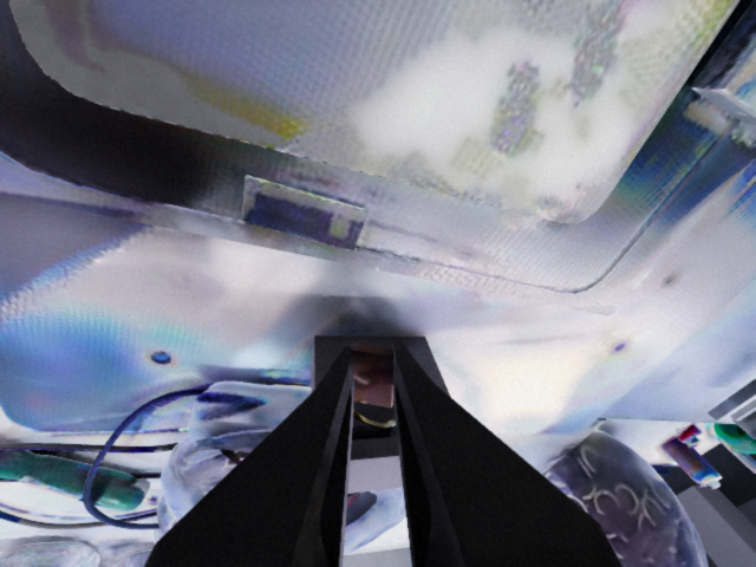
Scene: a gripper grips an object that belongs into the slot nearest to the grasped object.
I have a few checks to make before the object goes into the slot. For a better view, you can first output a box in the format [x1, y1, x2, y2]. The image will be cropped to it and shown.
[290, 310, 450, 470]
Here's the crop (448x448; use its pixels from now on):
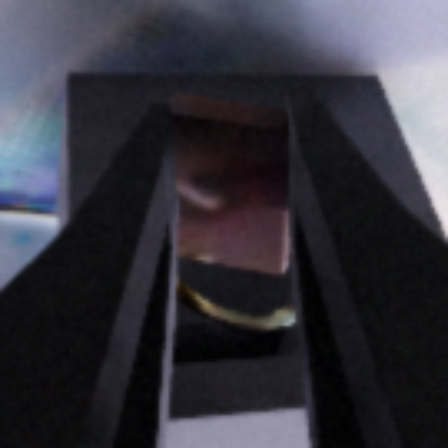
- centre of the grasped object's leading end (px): (236, 324)
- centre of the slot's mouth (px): (208, 341)
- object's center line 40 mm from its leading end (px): (229, 147)
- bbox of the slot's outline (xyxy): [118, 318, 293, 366]
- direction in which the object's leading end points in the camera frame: [0.02, 0.83, 0.55]
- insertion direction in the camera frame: [-0.17, 0.83, 0.54]
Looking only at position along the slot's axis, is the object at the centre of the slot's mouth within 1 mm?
yes
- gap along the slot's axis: 0.7 mm
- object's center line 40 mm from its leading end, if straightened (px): (288, 149)
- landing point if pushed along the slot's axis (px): (235, 326)
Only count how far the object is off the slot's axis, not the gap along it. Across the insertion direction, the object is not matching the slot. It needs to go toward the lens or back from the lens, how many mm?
Toward the lens, 3.8 mm.
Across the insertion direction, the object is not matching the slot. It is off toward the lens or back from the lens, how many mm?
Back from the lens, 3.8 mm.
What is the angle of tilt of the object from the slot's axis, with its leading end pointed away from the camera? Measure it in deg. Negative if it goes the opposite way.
3
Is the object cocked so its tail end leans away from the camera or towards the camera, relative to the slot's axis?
towards
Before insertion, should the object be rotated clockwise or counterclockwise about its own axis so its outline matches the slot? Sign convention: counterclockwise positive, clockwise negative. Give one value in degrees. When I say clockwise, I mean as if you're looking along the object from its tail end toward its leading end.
23
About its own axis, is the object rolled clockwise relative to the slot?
yes
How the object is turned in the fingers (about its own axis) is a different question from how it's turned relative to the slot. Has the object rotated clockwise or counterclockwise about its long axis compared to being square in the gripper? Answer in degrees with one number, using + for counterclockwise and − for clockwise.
-14
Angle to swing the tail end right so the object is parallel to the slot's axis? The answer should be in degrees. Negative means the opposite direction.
11
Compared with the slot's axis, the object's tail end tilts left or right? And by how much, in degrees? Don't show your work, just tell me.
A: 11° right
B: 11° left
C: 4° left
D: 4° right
B
